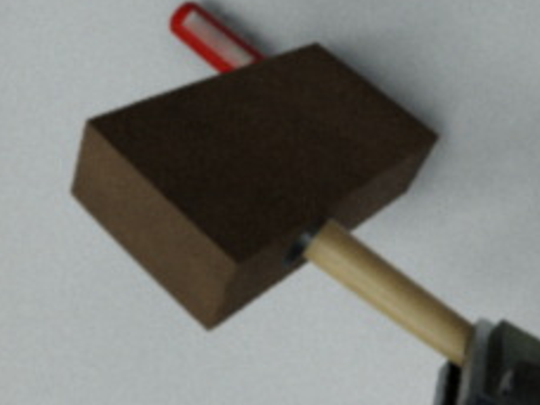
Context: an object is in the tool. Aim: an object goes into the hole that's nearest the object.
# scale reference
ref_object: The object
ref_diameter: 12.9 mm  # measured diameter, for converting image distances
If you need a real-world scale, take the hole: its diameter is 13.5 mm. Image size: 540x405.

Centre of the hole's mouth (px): [300, 246]
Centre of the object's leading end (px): [318, 238]
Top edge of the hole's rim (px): [316, 228]
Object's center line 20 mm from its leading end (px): [376, 281]
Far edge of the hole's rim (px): [305, 250]
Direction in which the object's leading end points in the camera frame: [-0.81, -0.58, 0.08]
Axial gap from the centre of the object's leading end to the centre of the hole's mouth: 2.5 mm
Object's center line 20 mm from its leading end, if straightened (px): [373, 284]
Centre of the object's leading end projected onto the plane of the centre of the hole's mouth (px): [311, 232]
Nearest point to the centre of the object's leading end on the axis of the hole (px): [306, 252]
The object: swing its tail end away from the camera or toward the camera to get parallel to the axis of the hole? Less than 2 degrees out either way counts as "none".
Toward
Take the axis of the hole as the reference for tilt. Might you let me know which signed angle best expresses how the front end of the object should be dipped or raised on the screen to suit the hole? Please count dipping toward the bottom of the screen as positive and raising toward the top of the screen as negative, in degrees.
-4°
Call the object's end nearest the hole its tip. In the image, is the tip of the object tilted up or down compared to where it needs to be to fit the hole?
down
